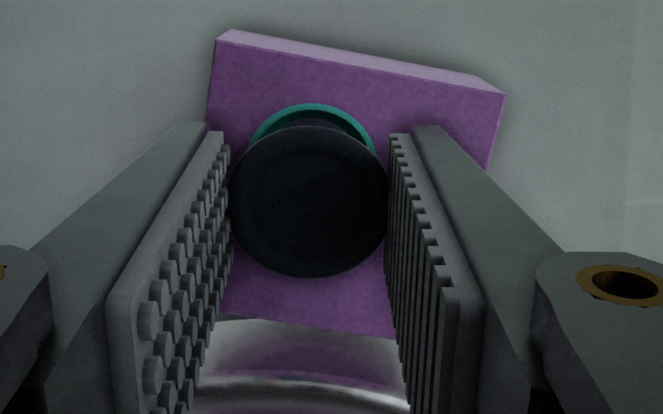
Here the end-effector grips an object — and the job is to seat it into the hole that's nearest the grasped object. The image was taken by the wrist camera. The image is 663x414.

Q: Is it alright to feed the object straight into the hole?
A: No. Swing the object's tail end 9° up in the image, pivoting on its leading end. Move the object 1.6 mm down in the image. Then push it straight in.
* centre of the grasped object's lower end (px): [311, 163]
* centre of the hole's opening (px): [311, 169]
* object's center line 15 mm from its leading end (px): [309, 203]
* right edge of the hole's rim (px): [371, 169]
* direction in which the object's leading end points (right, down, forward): [0.00, -0.45, 0.89]
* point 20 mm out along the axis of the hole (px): [311, 205]
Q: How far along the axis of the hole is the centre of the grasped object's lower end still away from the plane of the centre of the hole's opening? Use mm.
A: Unclear when looking along the axis: about 0 to 4 mm. A look from the side would settle it.
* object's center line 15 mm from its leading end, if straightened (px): [311, 188]
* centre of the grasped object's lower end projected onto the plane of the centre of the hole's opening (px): [311, 160]
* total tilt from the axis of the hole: 9°
